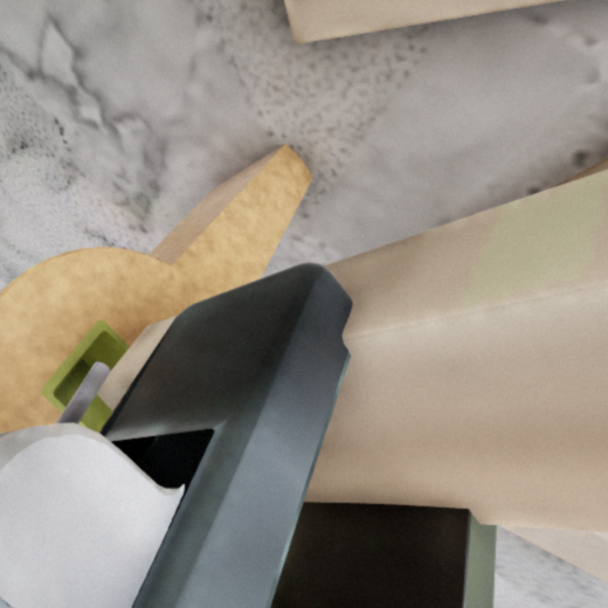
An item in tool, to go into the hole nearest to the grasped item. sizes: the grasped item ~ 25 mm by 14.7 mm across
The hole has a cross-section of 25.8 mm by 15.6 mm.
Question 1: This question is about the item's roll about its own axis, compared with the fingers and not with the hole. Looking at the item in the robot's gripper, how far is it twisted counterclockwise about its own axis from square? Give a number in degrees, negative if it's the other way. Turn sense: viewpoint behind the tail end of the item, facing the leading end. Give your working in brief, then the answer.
Across its leading end, its midline runs from (120, 355) to (219, 467)
Square in the fingers, that would run from (119, 358) to (221, 464)
So it's rolled about 2° clockwise
So: -2

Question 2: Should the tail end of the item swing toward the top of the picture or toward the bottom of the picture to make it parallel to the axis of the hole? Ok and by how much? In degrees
1° down

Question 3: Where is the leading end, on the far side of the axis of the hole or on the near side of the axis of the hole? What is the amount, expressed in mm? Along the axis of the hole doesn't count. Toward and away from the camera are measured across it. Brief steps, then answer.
Leading end at (171, 413), hole at (128, 407)
Gap along the axis ≈ 17.7 mm
Pushed straight in, it lands at (119, 419)
Its miss has a component of 9.8 px to the near side
Scale that way ≈ 4.87 px/mm
Offset = 9.8 / 4.87 = 2.0 mm
So: 2.0 mm to the near side

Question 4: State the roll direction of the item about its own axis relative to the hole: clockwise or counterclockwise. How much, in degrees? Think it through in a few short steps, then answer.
Across its leading end, its midline runs from (120, 355) to (219, 467)
Matched to the hole, that would run from (118, 358) to (221, 464)
So it's rolled about 3° clockwise
So: 3° clockwise

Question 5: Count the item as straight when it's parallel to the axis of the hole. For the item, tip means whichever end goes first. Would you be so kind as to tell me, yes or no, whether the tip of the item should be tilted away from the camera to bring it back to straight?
Yes

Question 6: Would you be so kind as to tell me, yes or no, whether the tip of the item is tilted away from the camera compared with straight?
No

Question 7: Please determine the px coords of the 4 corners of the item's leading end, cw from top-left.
(146, 323), (239, 431), (198, 507), (91, 391)

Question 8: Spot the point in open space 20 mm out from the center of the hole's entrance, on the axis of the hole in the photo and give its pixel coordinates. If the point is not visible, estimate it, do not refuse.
(189, 398)

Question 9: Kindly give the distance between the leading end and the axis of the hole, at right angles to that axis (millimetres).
2.8

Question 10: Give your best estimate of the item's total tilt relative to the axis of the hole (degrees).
5
